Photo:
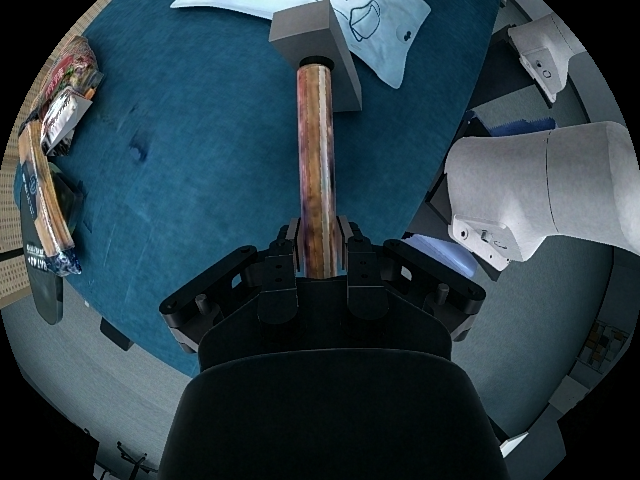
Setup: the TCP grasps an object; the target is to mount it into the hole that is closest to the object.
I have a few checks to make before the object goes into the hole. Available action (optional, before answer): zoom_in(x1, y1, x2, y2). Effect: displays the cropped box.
zoom_in(230, 20, 390, 180)
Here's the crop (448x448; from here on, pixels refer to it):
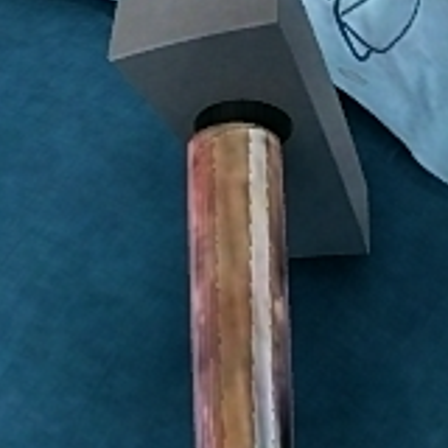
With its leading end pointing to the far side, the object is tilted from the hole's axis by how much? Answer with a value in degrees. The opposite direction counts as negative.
-4.1
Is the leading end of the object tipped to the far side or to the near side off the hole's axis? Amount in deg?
near side, 4.1°
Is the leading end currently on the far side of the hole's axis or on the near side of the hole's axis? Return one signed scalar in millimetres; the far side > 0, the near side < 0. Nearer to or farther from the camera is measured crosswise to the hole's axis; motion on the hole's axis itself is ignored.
0.4
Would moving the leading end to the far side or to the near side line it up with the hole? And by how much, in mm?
near side, 0.4 mm
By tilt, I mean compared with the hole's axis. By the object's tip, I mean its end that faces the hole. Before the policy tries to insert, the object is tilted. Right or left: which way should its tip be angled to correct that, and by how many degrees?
Right, 3.4 degrees
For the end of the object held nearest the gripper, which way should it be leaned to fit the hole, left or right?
left
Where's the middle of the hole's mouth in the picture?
(243, 127)
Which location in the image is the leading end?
(233, 141)
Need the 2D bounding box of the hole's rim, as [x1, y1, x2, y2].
[193, 99, 293, 152]
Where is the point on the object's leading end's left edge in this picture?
(188, 143)
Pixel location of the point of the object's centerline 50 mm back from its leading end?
(240, 313)
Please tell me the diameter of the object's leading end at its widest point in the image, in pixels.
91 px
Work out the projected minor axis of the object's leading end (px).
42 px
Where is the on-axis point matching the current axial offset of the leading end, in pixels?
(242, 140)
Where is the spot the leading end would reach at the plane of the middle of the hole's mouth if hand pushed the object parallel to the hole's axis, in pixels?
(234, 127)
